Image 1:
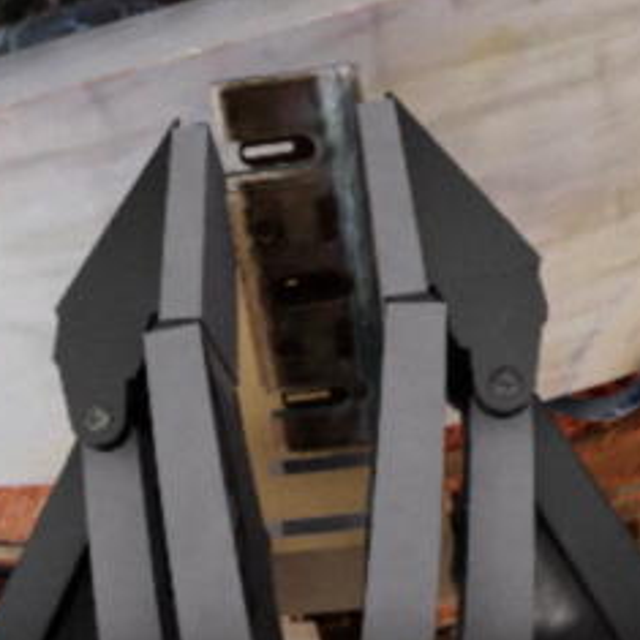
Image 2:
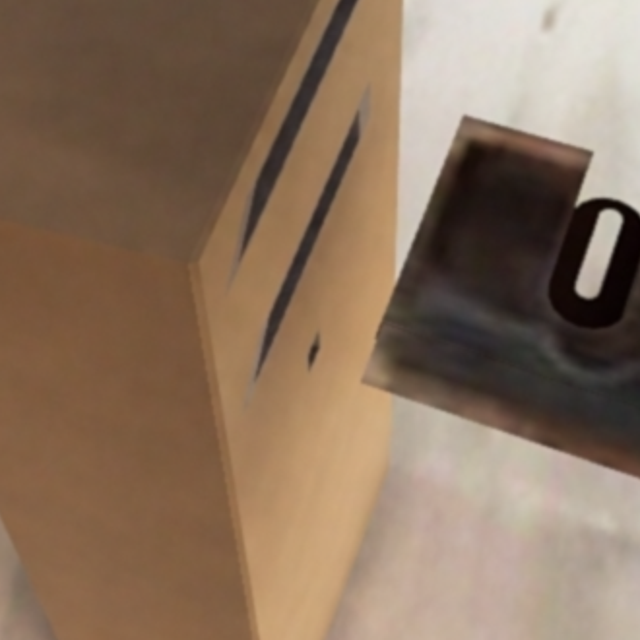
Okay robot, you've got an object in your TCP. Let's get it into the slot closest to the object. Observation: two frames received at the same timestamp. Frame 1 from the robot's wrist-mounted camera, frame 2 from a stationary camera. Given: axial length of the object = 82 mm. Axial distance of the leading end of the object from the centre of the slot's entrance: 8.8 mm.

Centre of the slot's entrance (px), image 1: (343, 461)
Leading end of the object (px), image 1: (340, 446)
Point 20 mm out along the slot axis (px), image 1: (334, 401)
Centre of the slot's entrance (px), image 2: (307, 242)
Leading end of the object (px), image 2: (412, 243)
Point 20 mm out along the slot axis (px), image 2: (550, 295)
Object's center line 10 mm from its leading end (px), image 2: (535, 282)
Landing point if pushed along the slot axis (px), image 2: (307, 221)
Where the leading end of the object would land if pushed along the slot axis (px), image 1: (344, 471)
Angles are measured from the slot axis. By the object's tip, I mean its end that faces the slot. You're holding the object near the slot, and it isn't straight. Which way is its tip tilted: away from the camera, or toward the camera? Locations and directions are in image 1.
toward
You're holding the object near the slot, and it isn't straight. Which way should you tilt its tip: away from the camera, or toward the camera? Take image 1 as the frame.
away
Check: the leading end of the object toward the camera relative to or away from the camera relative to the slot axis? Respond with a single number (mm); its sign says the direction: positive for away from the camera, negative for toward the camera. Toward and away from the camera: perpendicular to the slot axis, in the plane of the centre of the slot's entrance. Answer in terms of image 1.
-3
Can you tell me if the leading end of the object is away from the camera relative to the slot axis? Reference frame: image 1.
No
